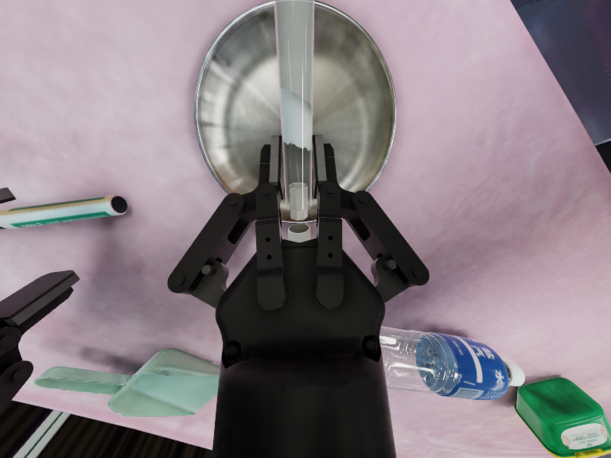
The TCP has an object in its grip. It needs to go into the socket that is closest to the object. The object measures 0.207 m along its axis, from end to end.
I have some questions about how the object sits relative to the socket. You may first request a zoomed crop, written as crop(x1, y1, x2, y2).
crop(250, 150, 360, 260)
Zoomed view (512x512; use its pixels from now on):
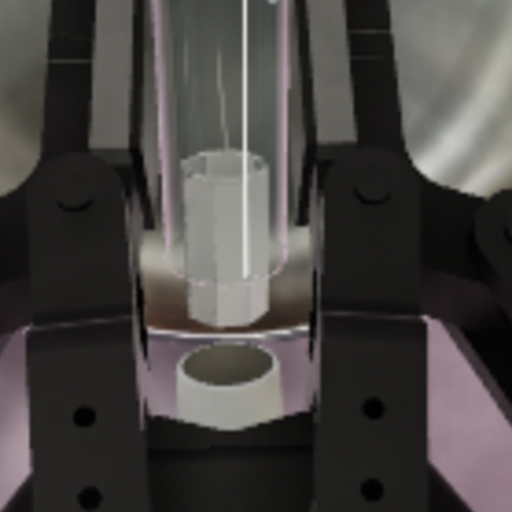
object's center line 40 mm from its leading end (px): (222, 79)
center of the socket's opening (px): (227, 363)
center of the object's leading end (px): (227, 307)
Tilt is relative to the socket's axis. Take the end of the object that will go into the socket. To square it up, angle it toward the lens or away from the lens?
Toward the lens
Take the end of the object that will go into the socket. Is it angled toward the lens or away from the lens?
Away from the lens
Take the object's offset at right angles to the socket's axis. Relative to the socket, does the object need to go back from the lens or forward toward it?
Forward toward the lens, 7 mm.
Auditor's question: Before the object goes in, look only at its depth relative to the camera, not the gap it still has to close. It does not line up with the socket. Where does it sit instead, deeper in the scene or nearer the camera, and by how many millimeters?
Deeper in the scene, 7 mm
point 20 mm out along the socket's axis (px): (222, 255)
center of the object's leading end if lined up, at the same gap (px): (225, 323)
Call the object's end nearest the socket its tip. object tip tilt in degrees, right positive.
-2
